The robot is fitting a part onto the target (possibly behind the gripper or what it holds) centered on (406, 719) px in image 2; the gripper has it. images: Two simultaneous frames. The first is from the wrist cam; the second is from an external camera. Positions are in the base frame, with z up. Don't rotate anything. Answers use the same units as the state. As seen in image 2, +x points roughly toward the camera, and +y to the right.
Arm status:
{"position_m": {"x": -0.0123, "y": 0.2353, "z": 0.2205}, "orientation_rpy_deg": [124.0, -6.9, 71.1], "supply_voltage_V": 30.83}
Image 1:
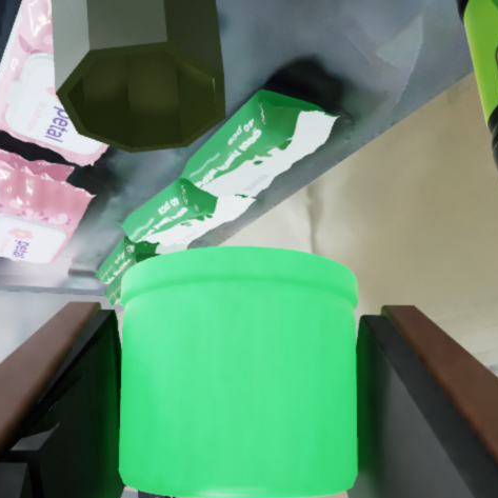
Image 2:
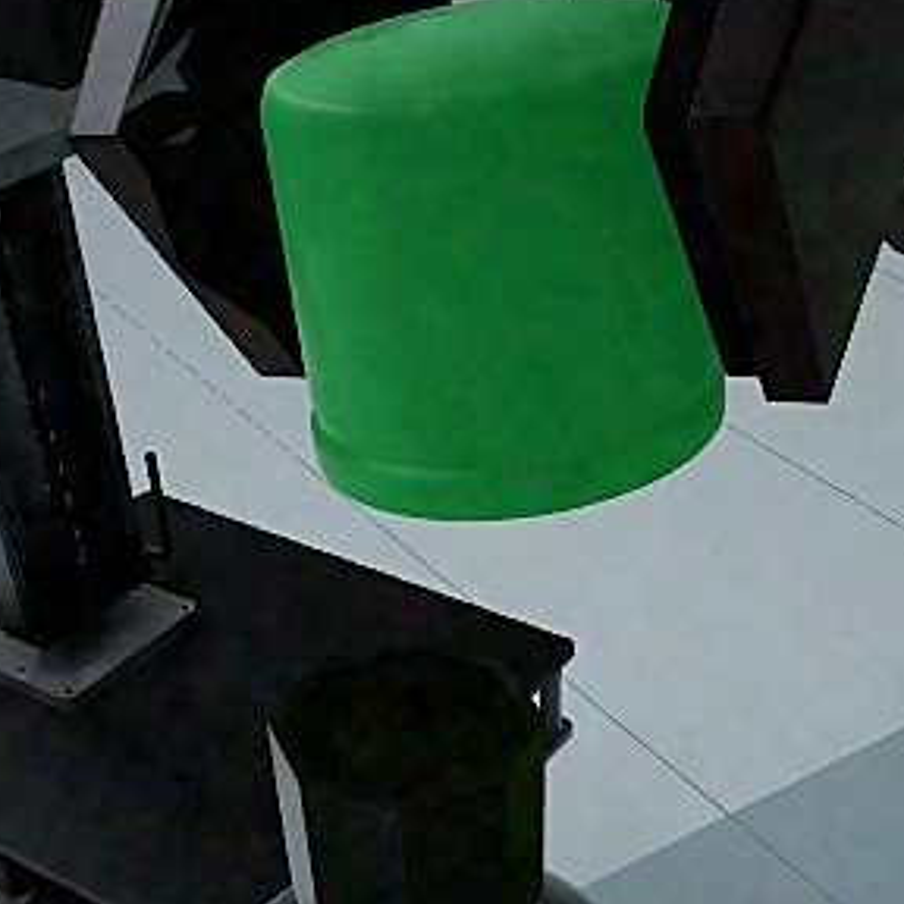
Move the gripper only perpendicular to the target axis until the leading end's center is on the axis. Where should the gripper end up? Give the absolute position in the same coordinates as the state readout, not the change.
{"x": -0.0138, "y": 0.2250, "z": 0.2205}
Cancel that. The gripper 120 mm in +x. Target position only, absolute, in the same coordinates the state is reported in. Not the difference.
{"x": 0.1077, "y": 0.2353, "z": 0.2205}
